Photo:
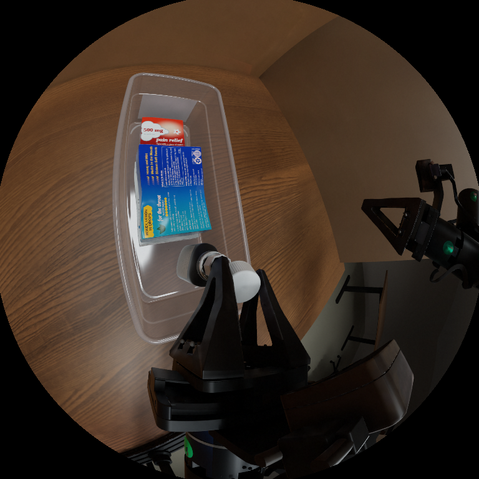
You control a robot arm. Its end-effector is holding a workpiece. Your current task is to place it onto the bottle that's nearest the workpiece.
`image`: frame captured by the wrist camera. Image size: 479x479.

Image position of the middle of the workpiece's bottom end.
(236, 277)
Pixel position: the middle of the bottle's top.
(221, 267)
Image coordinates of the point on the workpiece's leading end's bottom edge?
(230, 292)
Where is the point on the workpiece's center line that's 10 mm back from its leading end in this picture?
(240, 283)
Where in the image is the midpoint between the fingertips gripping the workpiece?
(241, 267)
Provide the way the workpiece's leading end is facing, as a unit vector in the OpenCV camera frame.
[-0.32, -0.32, 0.89]
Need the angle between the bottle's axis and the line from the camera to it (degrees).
29.3
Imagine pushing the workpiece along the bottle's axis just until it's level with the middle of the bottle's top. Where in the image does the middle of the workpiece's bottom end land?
(221, 274)
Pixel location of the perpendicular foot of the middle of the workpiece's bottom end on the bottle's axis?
(235, 269)
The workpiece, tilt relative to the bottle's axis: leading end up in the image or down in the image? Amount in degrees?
26.2° up
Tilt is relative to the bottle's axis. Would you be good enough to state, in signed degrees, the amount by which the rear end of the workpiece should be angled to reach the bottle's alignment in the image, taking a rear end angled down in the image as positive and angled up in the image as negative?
-26.2°
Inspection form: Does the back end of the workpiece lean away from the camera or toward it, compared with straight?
The back end leans 9.9° toward the camera.
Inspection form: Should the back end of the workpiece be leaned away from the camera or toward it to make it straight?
The back end should be leaned 9.9° away from the camera.
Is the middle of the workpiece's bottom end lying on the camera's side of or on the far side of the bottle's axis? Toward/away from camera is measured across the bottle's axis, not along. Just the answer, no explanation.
Far side
